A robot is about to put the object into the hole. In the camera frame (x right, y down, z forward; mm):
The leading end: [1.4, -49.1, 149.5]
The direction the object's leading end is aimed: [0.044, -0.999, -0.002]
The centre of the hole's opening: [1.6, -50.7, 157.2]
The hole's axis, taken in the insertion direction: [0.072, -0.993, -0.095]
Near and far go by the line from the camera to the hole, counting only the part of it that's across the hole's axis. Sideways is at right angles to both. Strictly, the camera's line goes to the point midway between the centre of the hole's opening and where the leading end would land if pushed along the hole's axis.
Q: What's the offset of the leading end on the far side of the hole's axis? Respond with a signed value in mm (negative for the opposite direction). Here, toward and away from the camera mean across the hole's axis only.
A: -8
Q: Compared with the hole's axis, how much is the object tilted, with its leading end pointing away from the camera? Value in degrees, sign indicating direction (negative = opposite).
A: 5
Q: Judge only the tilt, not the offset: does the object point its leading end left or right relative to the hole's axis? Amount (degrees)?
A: Left, 2°
